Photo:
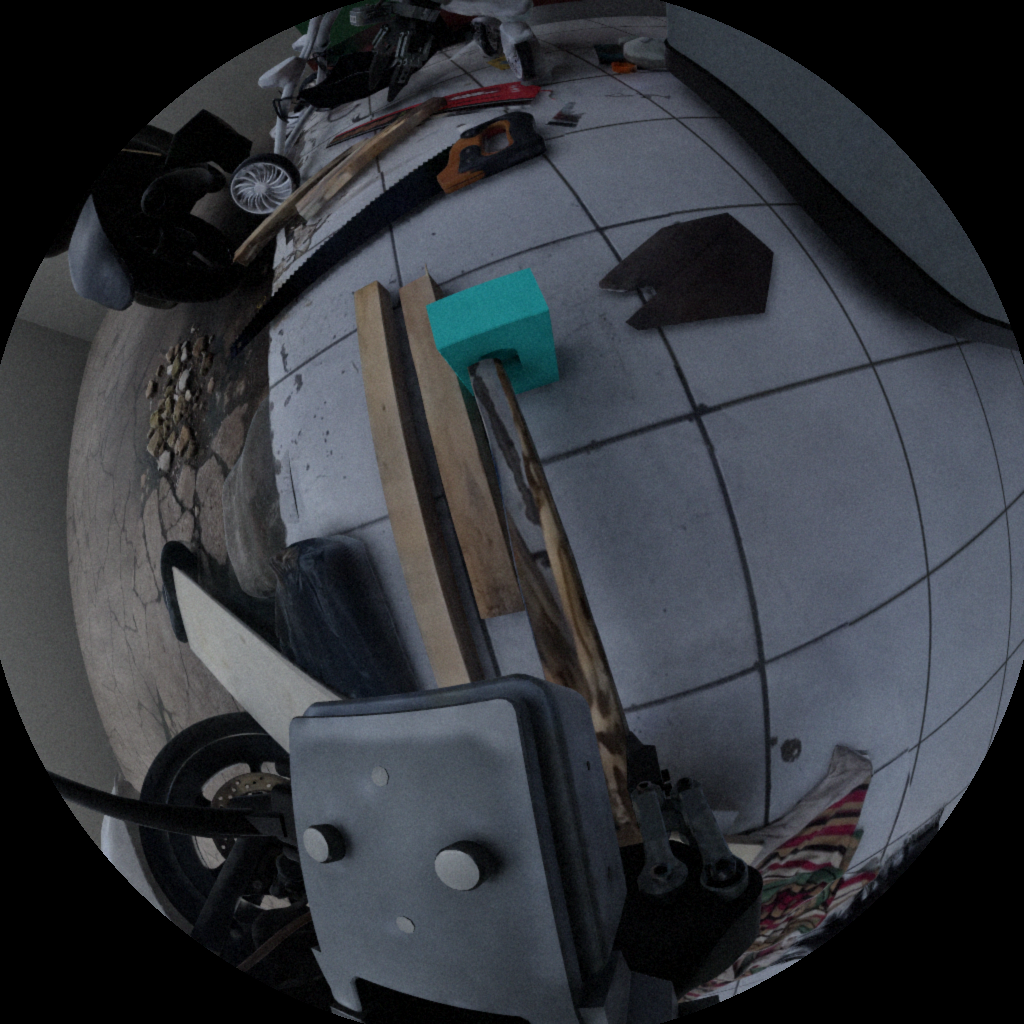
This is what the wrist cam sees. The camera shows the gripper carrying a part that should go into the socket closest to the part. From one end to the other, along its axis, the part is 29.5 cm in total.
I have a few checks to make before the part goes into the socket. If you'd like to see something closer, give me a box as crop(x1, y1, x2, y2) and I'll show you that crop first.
crop(290, 310, 600, 620)
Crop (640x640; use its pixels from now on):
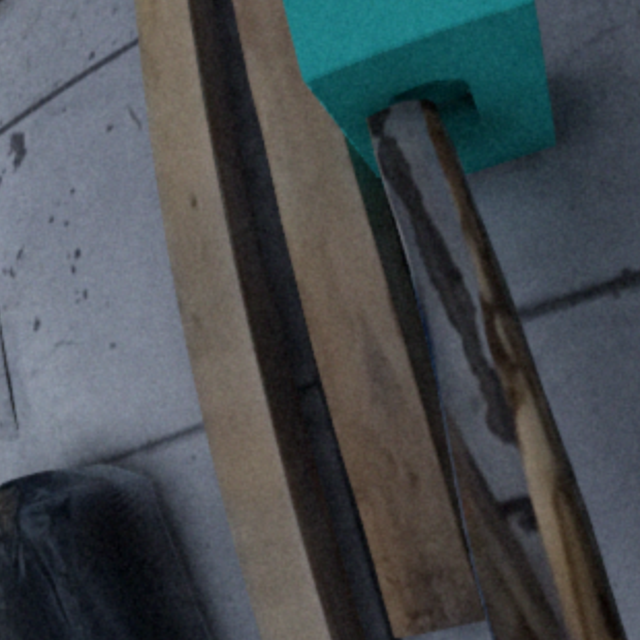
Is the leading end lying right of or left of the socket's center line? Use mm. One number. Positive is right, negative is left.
-9.4
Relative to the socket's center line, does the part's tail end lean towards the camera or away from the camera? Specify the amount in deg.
Towards, 11 degrees
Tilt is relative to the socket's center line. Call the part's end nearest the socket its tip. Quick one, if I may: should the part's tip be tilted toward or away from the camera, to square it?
Toward
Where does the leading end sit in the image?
(411, 134)
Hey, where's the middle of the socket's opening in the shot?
(436, 111)
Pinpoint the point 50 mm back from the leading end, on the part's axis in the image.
(455, 269)
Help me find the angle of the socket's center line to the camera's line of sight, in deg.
61 degrees
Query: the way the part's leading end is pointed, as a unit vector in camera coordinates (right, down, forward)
[-0.27, -0.91, 0.31]
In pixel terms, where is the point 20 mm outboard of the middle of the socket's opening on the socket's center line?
(454, 166)
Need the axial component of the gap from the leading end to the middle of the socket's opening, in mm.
4.9 mm
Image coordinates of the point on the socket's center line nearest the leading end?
(440, 124)
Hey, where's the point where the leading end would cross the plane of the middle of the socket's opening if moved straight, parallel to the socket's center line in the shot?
(407, 121)
